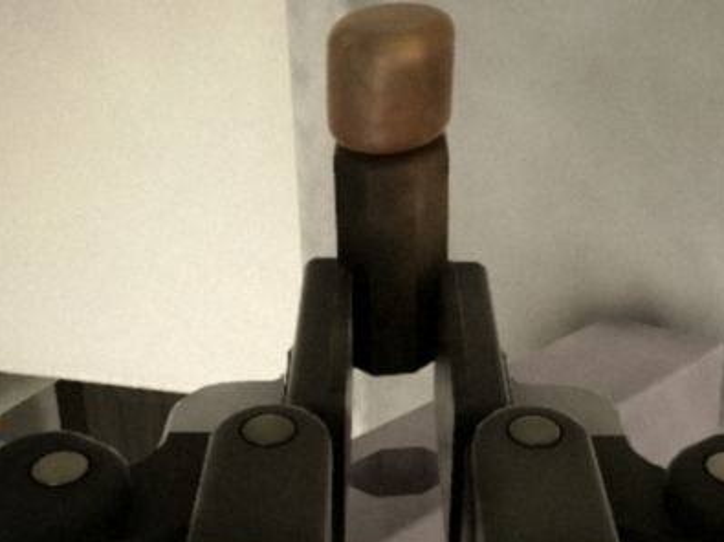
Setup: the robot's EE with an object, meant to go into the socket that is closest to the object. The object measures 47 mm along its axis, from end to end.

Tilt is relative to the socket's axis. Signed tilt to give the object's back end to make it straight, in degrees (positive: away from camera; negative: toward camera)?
+11°
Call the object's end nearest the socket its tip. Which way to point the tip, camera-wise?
Toward the camera.
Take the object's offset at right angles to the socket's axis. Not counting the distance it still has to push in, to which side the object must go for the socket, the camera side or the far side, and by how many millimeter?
To the far side, 2.3 mm.
